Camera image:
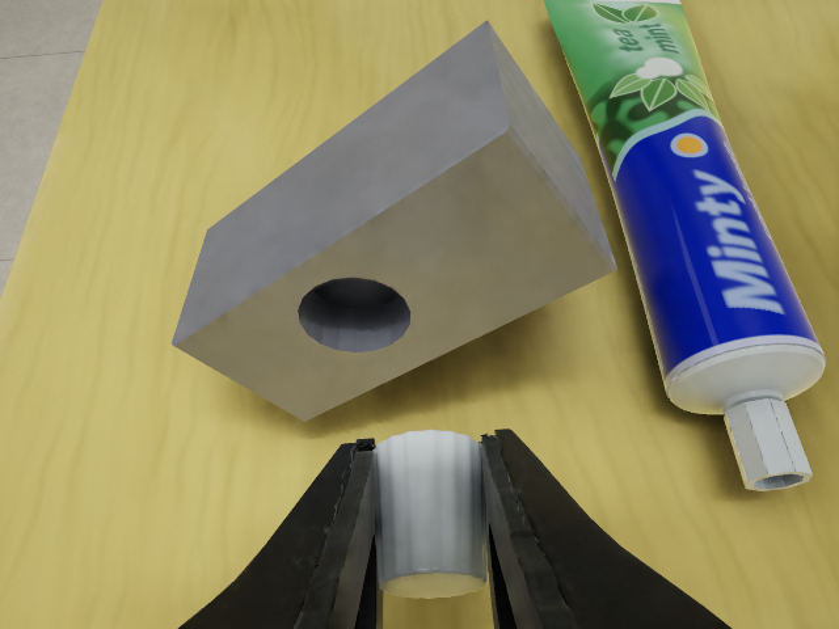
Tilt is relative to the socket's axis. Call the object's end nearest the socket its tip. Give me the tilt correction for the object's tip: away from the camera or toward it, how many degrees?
Away from the camera, 5°
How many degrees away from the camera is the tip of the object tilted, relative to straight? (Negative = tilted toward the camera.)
-5°
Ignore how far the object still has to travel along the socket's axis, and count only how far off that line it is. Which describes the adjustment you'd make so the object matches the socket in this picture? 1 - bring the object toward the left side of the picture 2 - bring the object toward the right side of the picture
1
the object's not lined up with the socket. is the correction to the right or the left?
to the left
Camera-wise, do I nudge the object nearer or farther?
farther
